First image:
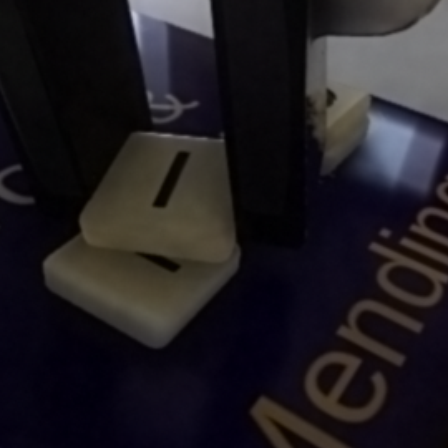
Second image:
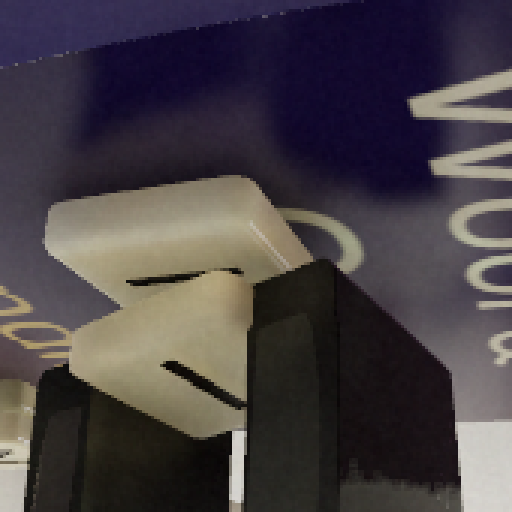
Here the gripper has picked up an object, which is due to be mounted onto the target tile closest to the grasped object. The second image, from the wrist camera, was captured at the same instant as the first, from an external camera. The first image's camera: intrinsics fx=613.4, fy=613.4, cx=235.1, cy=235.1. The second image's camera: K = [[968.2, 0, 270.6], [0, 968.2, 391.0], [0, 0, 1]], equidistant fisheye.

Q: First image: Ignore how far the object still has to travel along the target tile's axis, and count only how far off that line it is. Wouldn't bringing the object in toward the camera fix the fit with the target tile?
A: Yes
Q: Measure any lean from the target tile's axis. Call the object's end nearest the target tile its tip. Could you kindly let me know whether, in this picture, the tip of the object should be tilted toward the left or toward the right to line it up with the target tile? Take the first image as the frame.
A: The tip should be tilted toward the left.
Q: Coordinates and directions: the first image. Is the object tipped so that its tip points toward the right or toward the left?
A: Its tip points toward the right.
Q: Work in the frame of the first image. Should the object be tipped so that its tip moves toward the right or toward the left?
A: Its tip should move toward the left.
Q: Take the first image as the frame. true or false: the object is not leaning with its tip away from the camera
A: false
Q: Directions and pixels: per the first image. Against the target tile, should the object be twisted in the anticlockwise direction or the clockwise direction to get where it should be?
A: clockwise
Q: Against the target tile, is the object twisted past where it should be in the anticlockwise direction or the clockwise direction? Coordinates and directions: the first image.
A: anticlockwise
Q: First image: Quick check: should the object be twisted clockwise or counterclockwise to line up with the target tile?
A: clockwise
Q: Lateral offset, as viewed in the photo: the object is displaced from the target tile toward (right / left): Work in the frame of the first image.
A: Right
